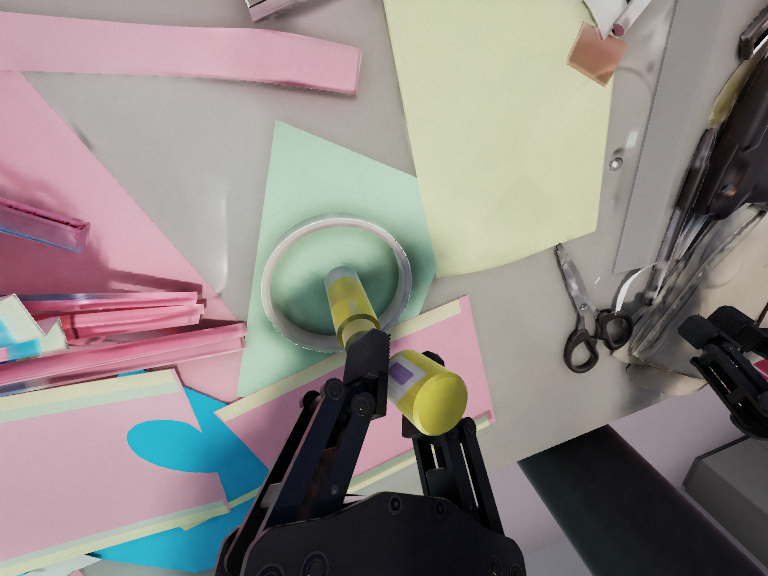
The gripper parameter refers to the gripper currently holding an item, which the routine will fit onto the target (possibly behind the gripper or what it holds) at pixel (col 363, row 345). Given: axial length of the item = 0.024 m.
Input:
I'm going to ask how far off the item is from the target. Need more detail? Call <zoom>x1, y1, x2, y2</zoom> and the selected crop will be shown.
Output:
<zoom>270, 290, 470, 490</zoom>
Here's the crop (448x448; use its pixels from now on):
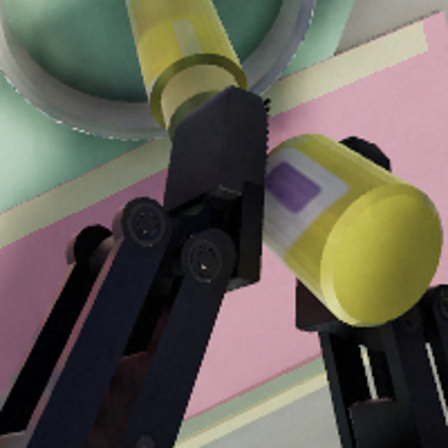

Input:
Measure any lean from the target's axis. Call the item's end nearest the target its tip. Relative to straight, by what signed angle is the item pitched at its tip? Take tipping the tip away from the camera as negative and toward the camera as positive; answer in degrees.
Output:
-14°

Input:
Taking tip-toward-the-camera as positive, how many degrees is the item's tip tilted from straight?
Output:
-14 degrees

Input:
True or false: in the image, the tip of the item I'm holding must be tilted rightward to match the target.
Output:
True

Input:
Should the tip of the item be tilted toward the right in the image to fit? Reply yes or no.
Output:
yes

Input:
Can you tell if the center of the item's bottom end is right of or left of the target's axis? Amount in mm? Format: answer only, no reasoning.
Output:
Right, 11 mm

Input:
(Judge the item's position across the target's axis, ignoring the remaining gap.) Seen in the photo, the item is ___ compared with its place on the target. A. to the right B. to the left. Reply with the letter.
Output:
A
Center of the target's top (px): (209, 125)
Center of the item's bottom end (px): (302, 193)
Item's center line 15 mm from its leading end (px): (352, 231)
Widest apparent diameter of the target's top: 85 px
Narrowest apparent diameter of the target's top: 65 px
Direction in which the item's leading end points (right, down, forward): [-0.44, -0.14, 0.89]
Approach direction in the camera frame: [-0.26, -0.45, 0.85]
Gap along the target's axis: 26 mm
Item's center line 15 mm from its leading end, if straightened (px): (334, 262)
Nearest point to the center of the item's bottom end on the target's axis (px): (241, 218)
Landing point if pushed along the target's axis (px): (261, 104)
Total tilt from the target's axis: 21 deg
